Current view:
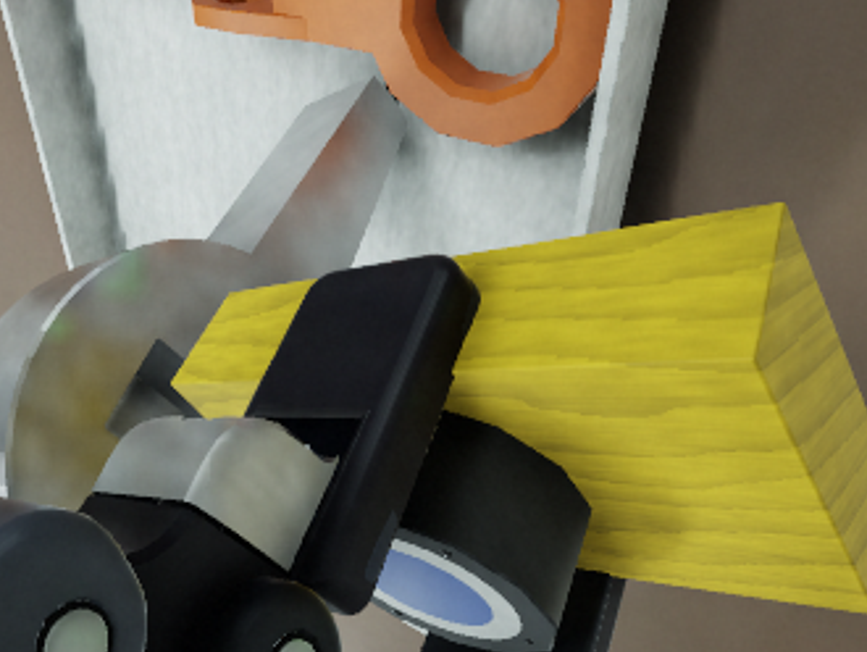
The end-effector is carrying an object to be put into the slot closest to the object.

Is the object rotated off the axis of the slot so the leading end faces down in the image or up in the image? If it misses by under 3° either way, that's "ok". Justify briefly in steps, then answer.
Leading end at x=279, y=417
50 mm back along its center line: x=573, y=419
If it were straight, that would be at x=565, y=408
The difference has a component of 11.8 px down in the image
At about 8.8 px/mm, that's 11.8 / 8.8 = 1.3 mm
Its rear end leans asin(1.3 / 50) = 1° that way, so its leading end points up in the image
Answer: ok
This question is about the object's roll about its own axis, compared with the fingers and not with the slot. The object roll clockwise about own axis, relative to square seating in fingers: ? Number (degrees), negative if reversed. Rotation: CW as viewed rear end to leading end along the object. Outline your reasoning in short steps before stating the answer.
Across its leading end, its midline runs from x=253, y=465 to x=303, y=373
Square in the fingers, that would run from x=254, y=465 to x=303, y=372
So it's rolled about 1° clockwise
Answer: 1
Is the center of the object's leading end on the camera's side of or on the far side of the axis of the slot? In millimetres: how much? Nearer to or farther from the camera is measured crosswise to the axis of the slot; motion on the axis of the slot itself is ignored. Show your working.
Leading end at x=279, y=417, slot at x=212, y=444
Gap along the axis ≈ 23.4 mm
Pushed straight in, it lands at x=194, y=420
Its miss has a component of 17.7 px towards the camera
Scale that way ≈ 4.52 px/mm
Offset = 17.7 / 4.52 = 3.9 mm
Answer: Camera's side, 3.9 mm
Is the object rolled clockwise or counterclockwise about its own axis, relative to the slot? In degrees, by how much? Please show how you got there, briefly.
Across its leading end, its midline runs from x=253, y=465 to x=303, y=373
Matched to the slot, that would run from x=255, y=467 to x=302, y=371
So it's rolled about 3° clockwise
Answer: Clockwise, 3°
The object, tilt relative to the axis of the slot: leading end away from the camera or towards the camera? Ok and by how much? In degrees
Towards, 2°
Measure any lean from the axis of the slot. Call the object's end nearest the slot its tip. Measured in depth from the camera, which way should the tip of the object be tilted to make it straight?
Away from the camera
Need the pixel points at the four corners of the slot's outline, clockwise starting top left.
x=157, y=336, x=302, y=459, x=263, y=545, x=103, y=427
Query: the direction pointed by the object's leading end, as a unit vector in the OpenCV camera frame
[-0.70, 0.09, 0.71]
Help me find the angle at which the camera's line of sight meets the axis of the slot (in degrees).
36°
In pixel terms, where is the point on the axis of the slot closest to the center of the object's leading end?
x=298, y=445
